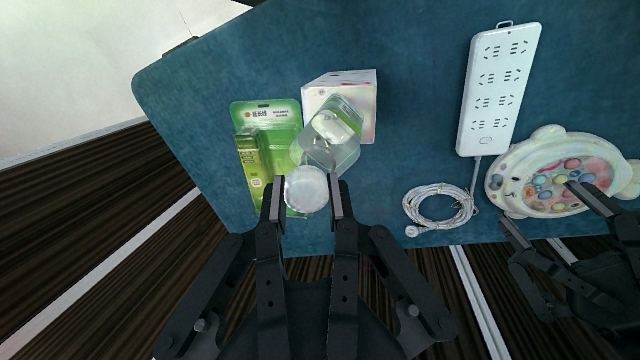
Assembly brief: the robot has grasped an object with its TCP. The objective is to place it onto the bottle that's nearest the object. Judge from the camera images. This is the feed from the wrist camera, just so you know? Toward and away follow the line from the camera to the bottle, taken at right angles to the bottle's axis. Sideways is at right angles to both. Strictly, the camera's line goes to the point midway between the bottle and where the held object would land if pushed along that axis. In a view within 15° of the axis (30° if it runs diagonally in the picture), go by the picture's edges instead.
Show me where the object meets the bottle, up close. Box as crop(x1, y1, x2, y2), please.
crop(250, 120, 350, 220)
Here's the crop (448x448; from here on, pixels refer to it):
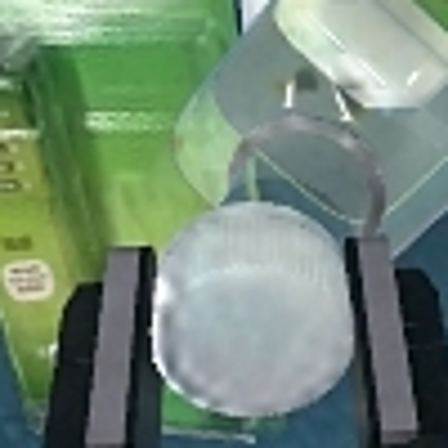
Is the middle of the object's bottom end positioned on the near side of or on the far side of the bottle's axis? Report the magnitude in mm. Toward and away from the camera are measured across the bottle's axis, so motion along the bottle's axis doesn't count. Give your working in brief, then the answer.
Leading end at (252,280), bottle at (305,193)
Gap along the axis ≈ 32.1 mm
Pushed straight on, it lands at (293,193)
Its miss has a component of 5.3 px to the far side
Scale that way ≈ 4.41 px/mm
Offset = 5.3 / 4.41 = 1.2 mm
So: far side, 1.2 mm
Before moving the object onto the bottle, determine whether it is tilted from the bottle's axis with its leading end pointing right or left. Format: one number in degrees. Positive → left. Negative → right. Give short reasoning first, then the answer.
Leading end at (252,280)
10 mm back along its center line: (253,318)
If it were straight, that would be at (237,313)
The difference has a component of 16.8 px right
At about 6.22 px/mm, that's 16.8 / 6.22 = 2.7 mm
Its back end leans asin(2.7 / 10) = 16° that way, so its leading end points left
So: 16
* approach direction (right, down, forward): [0.20, -0.52, 0.83]
